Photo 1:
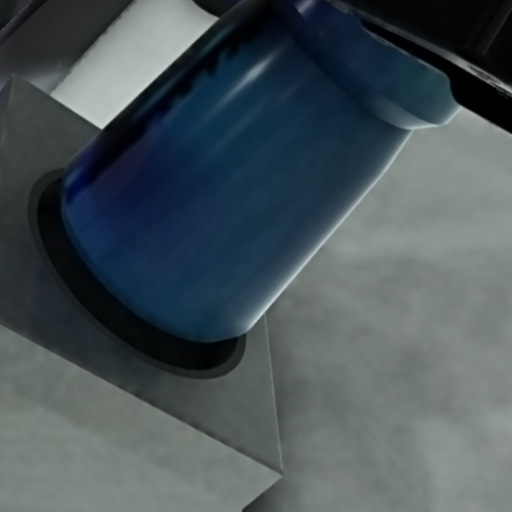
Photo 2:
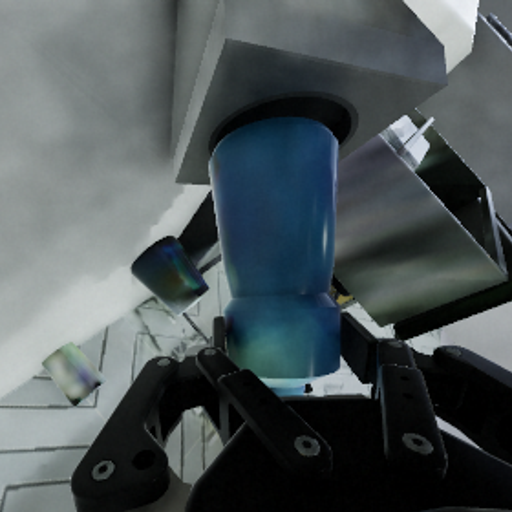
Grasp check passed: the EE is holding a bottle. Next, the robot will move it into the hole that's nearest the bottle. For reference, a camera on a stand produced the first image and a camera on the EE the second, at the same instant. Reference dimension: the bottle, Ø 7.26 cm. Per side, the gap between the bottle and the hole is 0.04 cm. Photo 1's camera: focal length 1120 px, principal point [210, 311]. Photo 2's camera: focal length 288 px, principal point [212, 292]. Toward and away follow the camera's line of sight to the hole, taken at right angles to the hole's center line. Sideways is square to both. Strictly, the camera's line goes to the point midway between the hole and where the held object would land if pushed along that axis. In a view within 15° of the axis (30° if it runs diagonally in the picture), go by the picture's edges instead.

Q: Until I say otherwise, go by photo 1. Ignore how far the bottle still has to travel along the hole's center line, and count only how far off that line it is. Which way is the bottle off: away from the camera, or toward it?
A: away
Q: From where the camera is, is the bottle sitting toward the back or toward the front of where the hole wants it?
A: back
